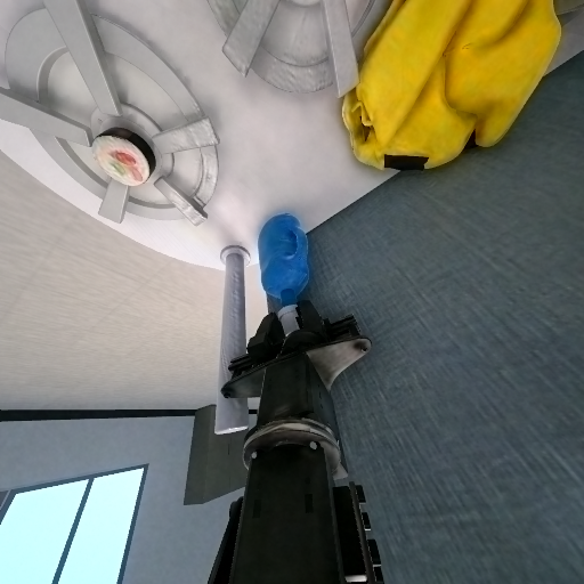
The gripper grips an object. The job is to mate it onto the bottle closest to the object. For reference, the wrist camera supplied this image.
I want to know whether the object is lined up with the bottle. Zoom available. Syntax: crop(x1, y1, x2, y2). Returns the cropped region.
crop(210, 250, 330, 370)
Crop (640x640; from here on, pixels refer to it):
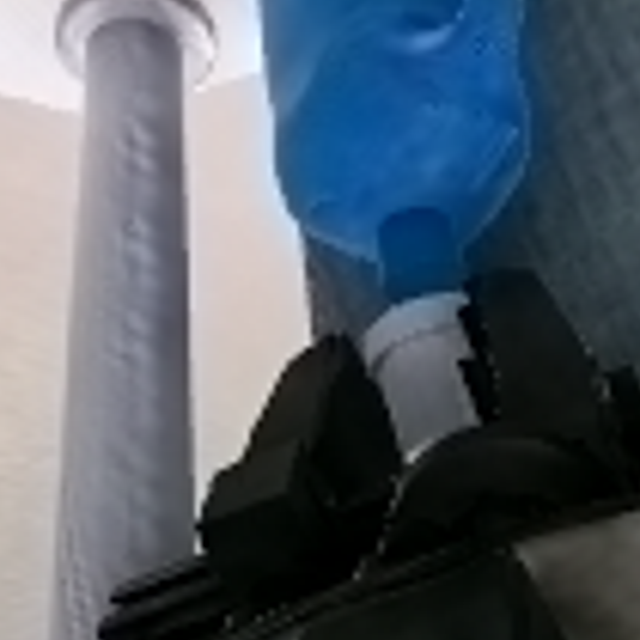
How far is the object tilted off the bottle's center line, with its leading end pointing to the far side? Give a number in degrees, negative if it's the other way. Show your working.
If it were straight, the object would be seen about 58° from end-on
It's seen about 62° from end-on
Its tail end leans 62 - 58 = 4° to the far side, so its leading end points to the near side
Answer: -4
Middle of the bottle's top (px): [425, 286]
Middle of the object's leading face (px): [433, 330]
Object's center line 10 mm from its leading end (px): [446, 380]
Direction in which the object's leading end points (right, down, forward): [-0.22, -0.80, 0.56]
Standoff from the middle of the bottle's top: 8.0 mm
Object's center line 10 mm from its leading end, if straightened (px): [442, 379]
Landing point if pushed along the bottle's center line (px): [426, 294]
